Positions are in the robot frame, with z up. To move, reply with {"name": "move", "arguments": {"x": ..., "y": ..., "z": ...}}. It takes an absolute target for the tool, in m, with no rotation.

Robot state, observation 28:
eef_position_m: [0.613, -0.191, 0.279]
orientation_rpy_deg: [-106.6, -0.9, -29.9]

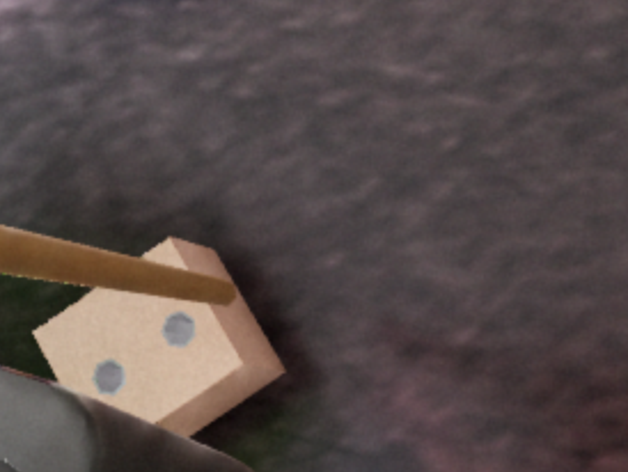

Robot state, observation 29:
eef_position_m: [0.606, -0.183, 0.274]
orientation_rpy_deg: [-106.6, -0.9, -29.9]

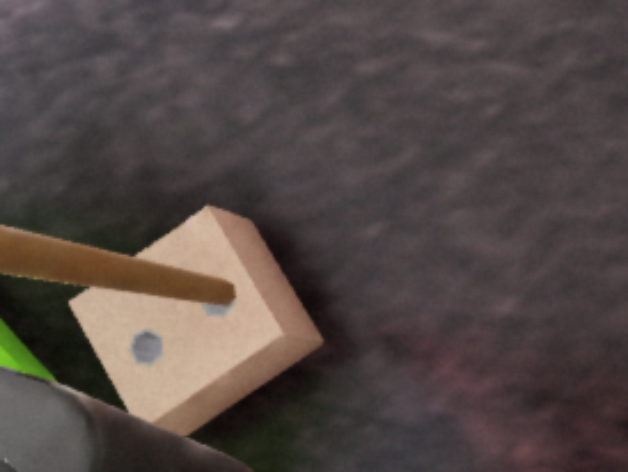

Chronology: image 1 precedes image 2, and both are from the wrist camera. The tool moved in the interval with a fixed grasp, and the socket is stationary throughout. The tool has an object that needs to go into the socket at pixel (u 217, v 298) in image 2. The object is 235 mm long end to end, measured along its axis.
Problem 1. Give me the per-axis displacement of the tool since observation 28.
[-0.007, 0.008, -0.005]
